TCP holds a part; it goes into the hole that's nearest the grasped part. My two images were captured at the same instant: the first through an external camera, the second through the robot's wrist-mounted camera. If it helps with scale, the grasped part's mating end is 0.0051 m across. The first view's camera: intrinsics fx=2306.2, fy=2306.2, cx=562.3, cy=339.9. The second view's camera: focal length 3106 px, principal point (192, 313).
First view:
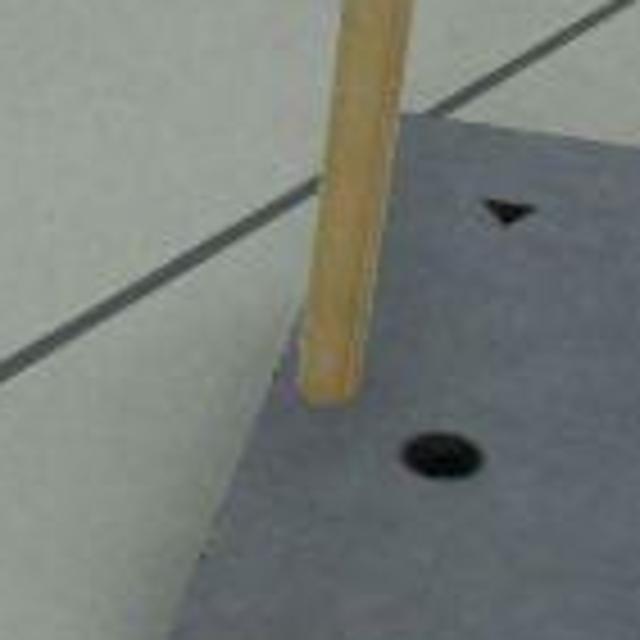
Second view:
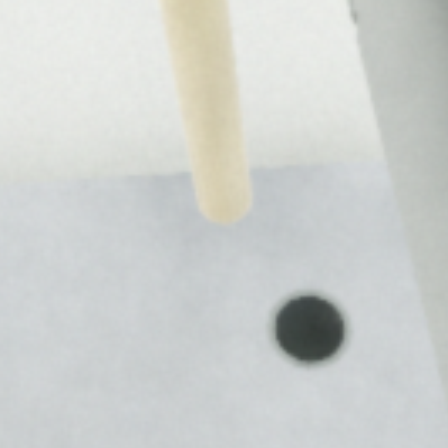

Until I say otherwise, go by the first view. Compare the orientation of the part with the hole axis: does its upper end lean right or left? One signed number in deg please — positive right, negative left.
3
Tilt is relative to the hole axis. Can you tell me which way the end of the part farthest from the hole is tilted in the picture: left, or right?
Right
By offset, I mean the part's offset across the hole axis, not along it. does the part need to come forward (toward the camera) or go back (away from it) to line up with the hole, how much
back, 7 mm
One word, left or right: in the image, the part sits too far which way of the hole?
left
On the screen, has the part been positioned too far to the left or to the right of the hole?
It has been positioned too far to the left.
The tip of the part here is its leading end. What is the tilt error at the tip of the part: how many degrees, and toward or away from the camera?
9° away from the camera
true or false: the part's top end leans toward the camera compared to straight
true
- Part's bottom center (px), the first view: (327, 388)
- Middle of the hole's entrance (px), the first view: (442, 456)
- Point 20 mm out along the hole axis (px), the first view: (463, 257)
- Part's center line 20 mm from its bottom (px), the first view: (353, 194)
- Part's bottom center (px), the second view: (225, 200)
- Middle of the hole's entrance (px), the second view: (309, 328)
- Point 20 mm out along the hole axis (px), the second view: (335, 249)
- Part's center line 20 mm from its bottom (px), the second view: (213, 127)
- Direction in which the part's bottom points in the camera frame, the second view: [0.06, 0.27, 0.96]
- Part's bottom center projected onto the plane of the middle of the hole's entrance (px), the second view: (215, 242)
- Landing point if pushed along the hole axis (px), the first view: (319, 491)
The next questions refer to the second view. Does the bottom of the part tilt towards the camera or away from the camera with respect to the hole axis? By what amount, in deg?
7° away
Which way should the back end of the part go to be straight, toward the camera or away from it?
Away from the camera, by 7°.
